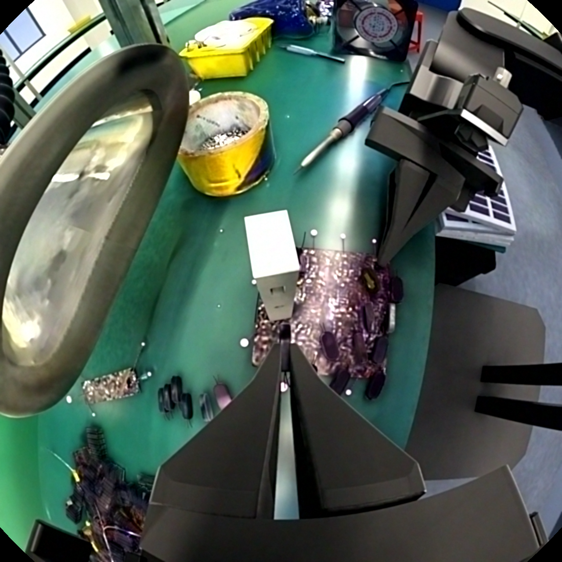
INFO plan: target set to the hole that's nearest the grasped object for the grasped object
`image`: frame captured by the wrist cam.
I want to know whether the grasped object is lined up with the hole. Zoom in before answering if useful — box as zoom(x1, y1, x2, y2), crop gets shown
zoom(190, 230, 360, 400)
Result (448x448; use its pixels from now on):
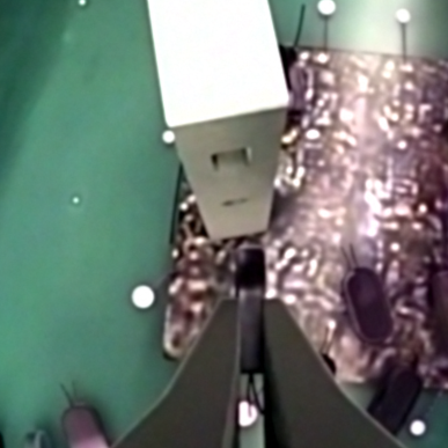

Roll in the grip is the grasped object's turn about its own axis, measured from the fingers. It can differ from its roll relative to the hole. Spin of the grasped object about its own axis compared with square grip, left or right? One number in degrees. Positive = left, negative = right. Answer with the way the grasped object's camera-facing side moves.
0

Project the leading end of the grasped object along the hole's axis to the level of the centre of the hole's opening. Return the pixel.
(236, 172)

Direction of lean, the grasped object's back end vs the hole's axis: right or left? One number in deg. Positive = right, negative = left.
-10

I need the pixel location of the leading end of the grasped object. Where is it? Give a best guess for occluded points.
(250, 246)

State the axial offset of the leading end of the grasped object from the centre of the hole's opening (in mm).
13 mm

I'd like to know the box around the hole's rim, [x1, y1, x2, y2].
[210, 146, 250, 172]

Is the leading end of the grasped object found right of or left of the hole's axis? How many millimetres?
0 mm

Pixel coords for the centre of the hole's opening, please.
(231, 160)

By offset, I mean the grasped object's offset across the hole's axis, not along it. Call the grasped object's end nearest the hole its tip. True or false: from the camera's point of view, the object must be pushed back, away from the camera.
False

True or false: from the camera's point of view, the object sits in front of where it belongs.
False

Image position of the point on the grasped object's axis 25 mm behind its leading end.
(251, 394)

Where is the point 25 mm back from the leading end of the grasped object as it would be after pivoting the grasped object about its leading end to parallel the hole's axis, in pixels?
(277, 392)

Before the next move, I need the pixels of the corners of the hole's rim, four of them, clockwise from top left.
(210, 154), (250, 146), (250, 166), (213, 172)

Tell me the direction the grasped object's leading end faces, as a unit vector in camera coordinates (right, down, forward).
[-0.01, -0.96, 0.29]

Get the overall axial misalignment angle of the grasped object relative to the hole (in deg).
10 degrees
